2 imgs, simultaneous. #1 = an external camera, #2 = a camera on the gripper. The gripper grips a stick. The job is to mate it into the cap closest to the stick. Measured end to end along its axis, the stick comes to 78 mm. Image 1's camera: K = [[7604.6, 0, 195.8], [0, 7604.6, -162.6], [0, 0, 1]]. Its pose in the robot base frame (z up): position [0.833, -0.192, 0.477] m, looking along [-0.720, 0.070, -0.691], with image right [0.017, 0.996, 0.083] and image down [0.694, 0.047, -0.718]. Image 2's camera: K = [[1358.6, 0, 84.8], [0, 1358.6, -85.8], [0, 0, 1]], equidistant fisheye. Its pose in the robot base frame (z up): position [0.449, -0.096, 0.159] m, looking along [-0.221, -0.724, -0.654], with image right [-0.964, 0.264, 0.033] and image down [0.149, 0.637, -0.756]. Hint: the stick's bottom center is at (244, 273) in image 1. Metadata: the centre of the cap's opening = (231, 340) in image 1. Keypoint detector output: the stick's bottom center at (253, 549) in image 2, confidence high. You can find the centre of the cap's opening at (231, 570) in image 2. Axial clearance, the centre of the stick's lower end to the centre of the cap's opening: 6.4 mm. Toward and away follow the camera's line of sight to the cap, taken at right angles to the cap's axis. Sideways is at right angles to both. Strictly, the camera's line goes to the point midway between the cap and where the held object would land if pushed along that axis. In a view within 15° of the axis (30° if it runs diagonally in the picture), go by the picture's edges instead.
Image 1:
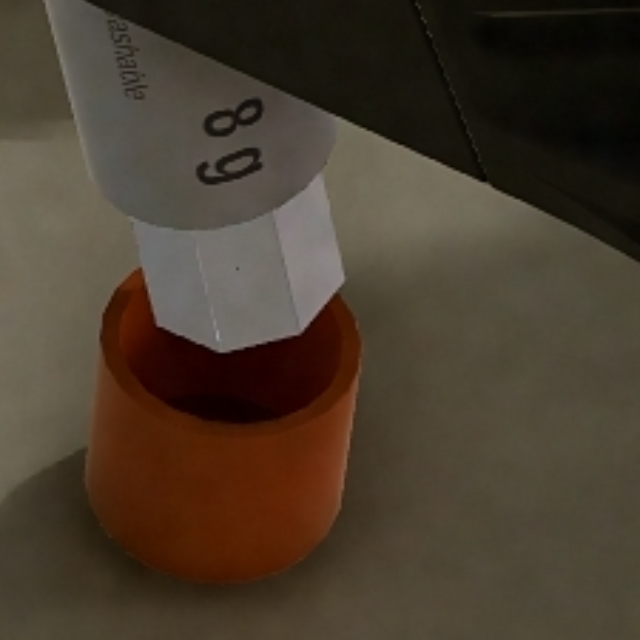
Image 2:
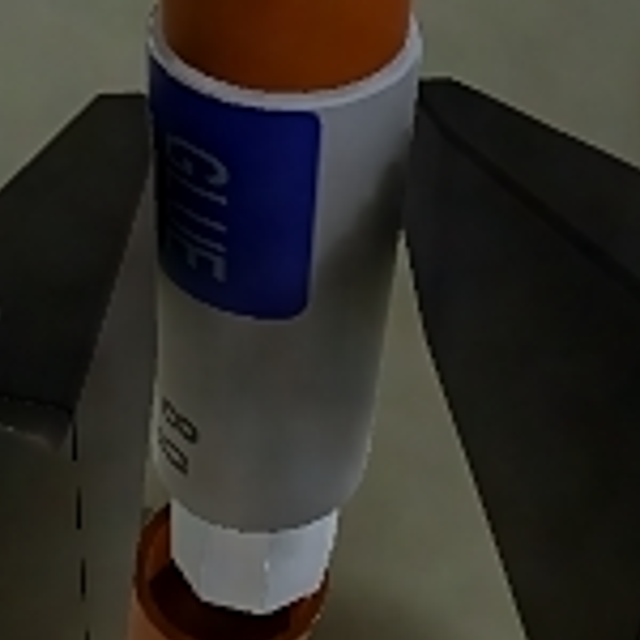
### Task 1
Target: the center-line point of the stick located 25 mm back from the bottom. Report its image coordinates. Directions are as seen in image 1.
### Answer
(194, 63)
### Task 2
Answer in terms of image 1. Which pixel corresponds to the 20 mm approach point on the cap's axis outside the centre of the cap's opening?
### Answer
(252, 171)
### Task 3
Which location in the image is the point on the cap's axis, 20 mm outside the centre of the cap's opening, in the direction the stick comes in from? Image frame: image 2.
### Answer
(256, 495)
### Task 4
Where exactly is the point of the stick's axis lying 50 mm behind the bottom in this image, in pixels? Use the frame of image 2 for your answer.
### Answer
(277, 181)
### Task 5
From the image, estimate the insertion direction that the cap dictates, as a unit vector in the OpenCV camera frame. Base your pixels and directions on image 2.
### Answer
[-0.03, 0.76, 0.65]
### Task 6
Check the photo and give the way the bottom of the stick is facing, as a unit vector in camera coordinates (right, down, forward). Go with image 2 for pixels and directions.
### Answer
[0.04, 0.89, 0.46]
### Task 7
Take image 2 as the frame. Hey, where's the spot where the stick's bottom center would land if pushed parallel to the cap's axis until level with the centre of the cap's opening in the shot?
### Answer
(245, 571)
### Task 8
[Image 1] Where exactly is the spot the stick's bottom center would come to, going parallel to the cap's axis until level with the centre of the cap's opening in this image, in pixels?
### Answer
(237, 327)
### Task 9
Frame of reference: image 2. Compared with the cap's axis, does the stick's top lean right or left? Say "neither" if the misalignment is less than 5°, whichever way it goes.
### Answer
left
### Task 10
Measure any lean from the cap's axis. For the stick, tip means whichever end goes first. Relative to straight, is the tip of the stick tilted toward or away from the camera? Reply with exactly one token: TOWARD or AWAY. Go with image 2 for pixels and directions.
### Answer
TOWARD
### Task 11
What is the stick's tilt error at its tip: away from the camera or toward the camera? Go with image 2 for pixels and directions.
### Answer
The tip is off by 11° toward the camera.
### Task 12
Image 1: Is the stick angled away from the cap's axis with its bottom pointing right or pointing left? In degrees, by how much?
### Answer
right, 14°
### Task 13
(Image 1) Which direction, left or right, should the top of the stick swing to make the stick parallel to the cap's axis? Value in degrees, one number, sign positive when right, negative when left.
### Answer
14
